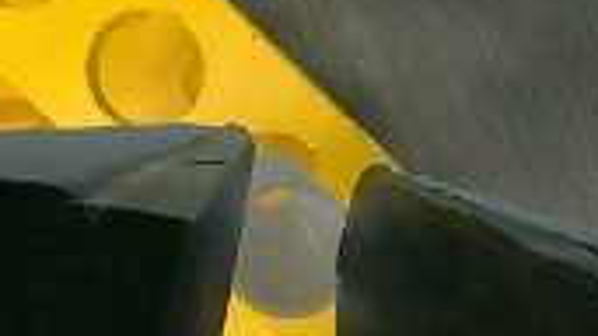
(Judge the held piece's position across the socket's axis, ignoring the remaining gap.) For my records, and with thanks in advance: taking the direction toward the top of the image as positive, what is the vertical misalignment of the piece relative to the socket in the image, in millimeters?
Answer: +1.9 mm

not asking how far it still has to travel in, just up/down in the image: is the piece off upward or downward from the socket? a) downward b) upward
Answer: b

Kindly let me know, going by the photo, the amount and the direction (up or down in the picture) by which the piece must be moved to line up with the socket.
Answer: Down, 1.9 mm

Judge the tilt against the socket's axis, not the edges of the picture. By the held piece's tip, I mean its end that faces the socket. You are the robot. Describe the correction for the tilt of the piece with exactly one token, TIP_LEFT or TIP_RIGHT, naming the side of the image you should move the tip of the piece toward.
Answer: TIP_RIGHT
